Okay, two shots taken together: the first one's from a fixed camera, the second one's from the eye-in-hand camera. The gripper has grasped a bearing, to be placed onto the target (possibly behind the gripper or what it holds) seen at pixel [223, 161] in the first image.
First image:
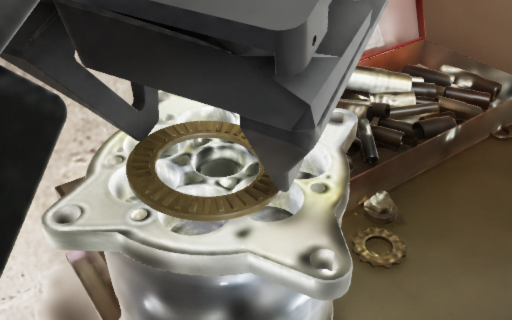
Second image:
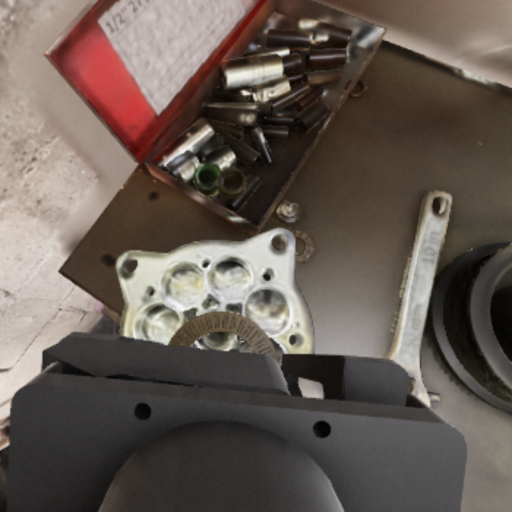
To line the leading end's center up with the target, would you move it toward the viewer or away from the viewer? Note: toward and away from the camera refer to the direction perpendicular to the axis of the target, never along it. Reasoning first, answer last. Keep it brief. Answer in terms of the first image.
Leading end at (207, 166), target at (223, 161)
Gap along the axis ≈ 11.6 mm
Pushed straight on, it lands at (209, 188)
Its miss has a component of 26.5 px toward the viewer
Scale that way ≈ 1.36 px/mm
Offset = 26.5 / 1.36 = 19.5 mm
So: away
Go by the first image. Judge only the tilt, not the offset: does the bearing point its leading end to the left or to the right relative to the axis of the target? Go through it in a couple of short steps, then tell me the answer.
Leading end at (207, 166)
10 mm back along its center line: (208, 146)
If it were straight, that would be at (206, 146)
The difference has a component of 1.6 px to the right
At about 2.49 px/mm, that's 1.6 / 2.49 = 0.6 mm
Its tail end leans asin(0.6 / 10) = 3° that way, so its leading end points to the left
So: left
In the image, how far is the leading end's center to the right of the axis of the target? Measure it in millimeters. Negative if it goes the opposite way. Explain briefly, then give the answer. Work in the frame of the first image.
Leading end at (207, 166), target at (223, 161)
Gap along the axis ≈ 11.6 mm
Pushed straight on, it lands at (209, 188)
Its miss has a component of 16.1 px to the left
Scale that way ≈ 2.26 px/mm
Offset = 16.1 / 2.26 = 7.1 mm
So: -7.1
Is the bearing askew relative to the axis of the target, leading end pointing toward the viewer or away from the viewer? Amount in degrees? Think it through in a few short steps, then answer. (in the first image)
Leading end at (207, 166)
10 mm back along its center line: (208, 146)
If it were straight, that would be at (206, 146)
The difference has a component of 0.2 px toward the viewer
At about 1.39 px/mm, that's 0.2 / 1.39 = 0.1 mm
Its tail end leans asin(0.1 / 10) = 1° that way, so its leading end points away from the viewer
So: away, 1°
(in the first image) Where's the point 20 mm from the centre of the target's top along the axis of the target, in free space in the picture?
(222, 124)
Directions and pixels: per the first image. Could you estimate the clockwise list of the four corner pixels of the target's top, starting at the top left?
(149, 87), (367, 111), (348, 284), (27, 229)
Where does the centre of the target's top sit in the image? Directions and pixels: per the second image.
(217, 333)
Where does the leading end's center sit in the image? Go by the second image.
(220, 371)
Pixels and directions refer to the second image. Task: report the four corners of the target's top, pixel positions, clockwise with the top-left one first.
(113, 252), (298, 224), (345, 432), (124, 457)
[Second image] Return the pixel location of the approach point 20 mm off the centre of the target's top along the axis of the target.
(215, 333)
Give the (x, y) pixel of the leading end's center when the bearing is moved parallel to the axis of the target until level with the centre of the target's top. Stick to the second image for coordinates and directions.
(221, 369)
